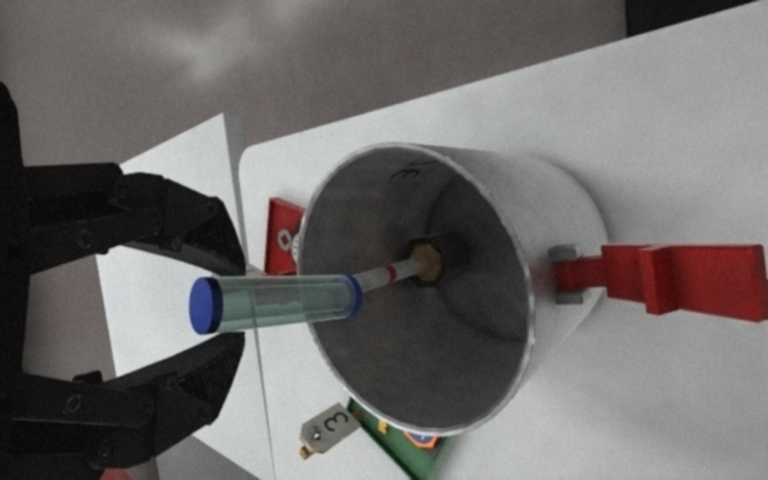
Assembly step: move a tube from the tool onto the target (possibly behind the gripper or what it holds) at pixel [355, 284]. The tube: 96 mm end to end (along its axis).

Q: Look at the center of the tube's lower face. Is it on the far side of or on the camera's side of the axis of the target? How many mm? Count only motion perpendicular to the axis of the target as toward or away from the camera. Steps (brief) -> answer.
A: Leading end at (348, 296), target at (355, 284)
Gap along the axis ≈ 6.8 mm
Pushed straight on, it lands at (355, 293)
Its miss has a component of 2.7 px away from the camera
Scale that way ≈ 1.02 px/mm
Offset = 2.7 / 1.02 = 2.6 mm
Final answer: 2.6 mm to the far side
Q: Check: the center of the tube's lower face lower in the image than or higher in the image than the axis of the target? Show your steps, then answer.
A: Leading end at (348, 296), target at (355, 284)
Gap along the axis ≈ 6.8 mm
Pushed straight on, it lands at (355, 293)
Its miss has a component of 8.8 px down in the image
Scale that way ≈ 1.49 px/mm
Offset = 8.8 / 1.49 = 5.9 mm
Final answer: lower
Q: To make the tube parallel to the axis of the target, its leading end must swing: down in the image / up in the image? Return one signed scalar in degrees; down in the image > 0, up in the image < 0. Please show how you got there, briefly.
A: Leading end at (348, 296)
50 mm back along its center line: (282, 300)
If it were straight, that would be at (285, 317)
The difference has a component of 16.8 px up in the image
At about 1.77 px/mm, that's 16.8 / 1.77 = 9.5 mm
Its rear end leans asin(9.5 / 50) = 11° that way, so its leading end points down in the image
Final answer: -11
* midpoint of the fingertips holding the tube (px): (233, 303)
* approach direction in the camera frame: [0.64, -0.13, 0.76]
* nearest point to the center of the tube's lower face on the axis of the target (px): (347, 286)
